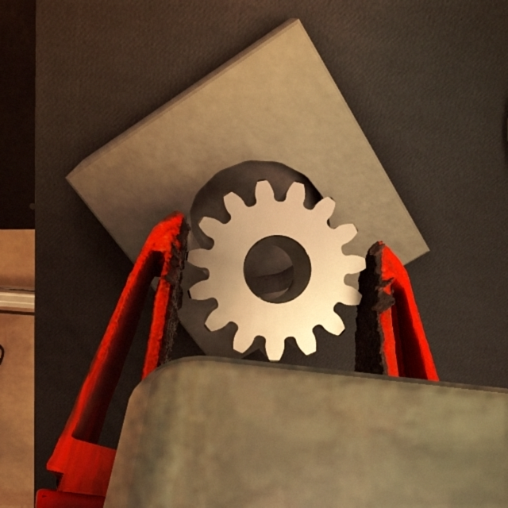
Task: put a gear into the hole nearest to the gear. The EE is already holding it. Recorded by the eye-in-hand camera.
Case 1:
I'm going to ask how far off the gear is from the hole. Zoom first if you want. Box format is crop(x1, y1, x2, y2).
crop(120, 140, 430, 450)
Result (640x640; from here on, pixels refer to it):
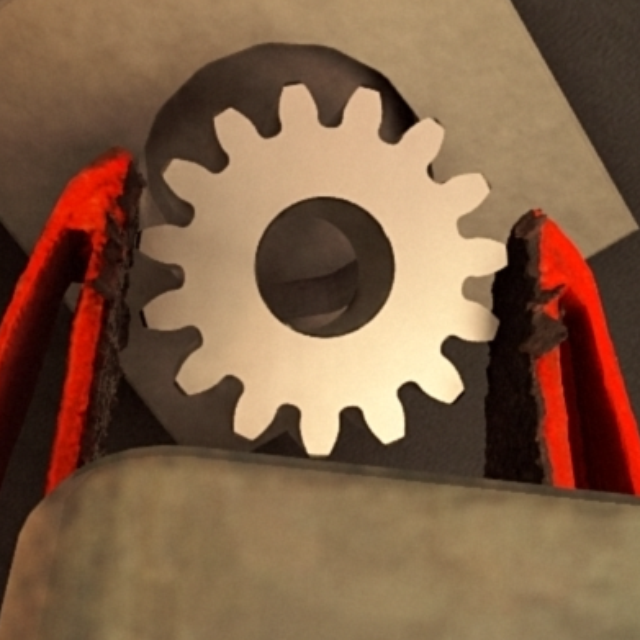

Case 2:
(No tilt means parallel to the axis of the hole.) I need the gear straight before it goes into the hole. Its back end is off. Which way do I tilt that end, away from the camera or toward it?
Away from the camera.

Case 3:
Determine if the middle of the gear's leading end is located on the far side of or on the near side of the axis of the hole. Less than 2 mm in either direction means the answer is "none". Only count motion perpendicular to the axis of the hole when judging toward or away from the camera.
none

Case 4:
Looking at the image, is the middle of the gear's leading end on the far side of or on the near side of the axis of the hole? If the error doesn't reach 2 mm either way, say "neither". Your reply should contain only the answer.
neither

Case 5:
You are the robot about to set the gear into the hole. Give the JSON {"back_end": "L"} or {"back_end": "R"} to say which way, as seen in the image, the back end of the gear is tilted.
{"back_end": "R"}

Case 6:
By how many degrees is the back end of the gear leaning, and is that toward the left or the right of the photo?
6°, toward the right.

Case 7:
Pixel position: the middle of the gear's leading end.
(301, 272)

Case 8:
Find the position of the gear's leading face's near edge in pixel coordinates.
(272, 115)

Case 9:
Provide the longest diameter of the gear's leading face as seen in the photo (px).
318 px

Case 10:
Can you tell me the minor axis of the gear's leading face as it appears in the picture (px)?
314 px

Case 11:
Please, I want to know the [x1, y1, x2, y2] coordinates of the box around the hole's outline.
[139, 43, 432, 320]

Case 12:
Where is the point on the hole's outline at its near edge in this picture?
(267, 42)

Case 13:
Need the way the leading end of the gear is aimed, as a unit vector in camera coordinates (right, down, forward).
[-0.09, 0.05, 0.99]

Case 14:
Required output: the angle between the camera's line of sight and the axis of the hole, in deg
20 degrees

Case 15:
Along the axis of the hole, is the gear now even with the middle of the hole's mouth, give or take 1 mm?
no

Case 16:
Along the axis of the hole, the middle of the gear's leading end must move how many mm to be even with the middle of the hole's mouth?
34.6 mm

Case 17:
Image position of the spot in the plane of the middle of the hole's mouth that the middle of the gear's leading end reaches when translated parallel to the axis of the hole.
(289, 183)

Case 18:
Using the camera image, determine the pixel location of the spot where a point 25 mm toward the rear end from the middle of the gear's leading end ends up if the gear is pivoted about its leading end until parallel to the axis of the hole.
(313, 362)
